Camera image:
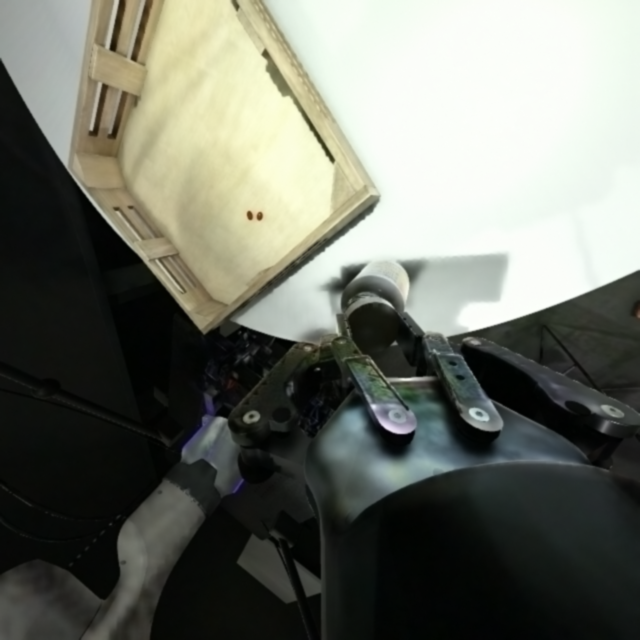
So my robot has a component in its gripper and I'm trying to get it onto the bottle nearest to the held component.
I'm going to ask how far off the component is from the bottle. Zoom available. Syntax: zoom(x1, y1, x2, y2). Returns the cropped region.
zoom(310, 260, 440, 390)
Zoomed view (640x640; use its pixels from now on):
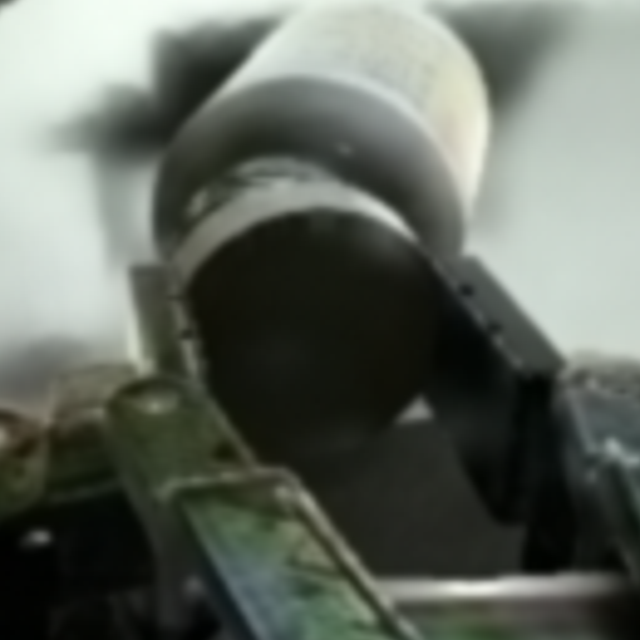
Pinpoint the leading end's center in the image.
(293, 307)
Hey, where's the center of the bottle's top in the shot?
(265, 292)
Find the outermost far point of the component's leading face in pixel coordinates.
(245, 417)
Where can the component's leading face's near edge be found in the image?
(345, 185)
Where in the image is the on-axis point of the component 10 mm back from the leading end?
(307, 336)
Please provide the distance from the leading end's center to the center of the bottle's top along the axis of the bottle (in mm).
10.5
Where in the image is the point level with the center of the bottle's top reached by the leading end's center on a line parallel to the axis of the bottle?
(307, 278)
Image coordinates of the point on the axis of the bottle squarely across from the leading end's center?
(249, 322)
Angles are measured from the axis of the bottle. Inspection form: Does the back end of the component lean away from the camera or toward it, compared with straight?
The back end leans 11° toward the camera.
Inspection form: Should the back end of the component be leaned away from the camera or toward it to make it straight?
The back end should be leaned 11° away from the camera.
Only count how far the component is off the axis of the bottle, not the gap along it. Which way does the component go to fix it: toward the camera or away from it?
Away from the camera, 5.7 mm.
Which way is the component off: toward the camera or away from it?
Toward the camera, 5.7 mm.
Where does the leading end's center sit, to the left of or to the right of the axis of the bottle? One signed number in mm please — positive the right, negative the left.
4.7
